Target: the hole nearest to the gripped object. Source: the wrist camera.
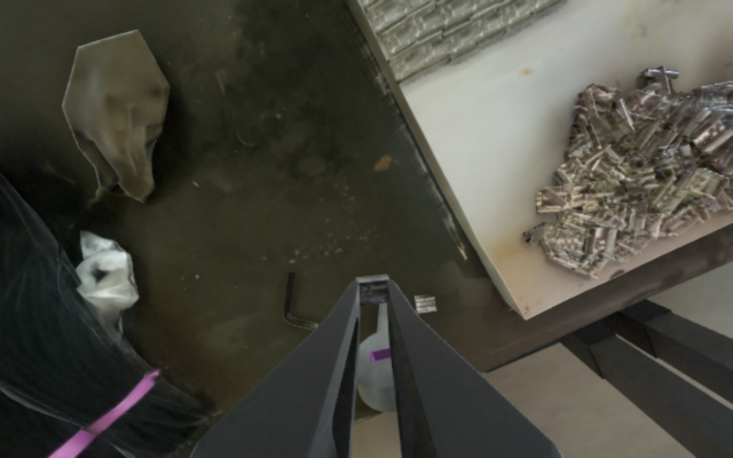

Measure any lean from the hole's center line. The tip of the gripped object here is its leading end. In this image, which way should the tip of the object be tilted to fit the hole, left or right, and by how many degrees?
Right, 14 degrees
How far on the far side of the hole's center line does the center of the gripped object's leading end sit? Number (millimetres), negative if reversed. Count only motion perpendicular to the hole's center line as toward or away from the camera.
-0.4
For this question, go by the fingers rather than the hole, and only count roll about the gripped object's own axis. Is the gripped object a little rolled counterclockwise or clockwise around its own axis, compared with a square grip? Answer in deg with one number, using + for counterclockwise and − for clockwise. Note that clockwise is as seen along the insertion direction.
11
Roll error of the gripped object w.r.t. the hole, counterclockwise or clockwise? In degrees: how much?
12 degrees counterclockwise
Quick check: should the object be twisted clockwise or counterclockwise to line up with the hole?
clockwise
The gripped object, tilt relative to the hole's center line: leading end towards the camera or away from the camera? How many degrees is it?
4 degrees away
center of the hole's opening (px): (388, 352)
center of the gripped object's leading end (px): (373, 303)
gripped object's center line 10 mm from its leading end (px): (372, 283)
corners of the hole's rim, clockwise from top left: (372, 352), (405, 344), (406, 353), (371, 361)
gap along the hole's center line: 28.1 mm
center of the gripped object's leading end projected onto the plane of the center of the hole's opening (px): (388, 353)
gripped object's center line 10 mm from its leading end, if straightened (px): (367, 284)
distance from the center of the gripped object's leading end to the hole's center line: 0.4 mm
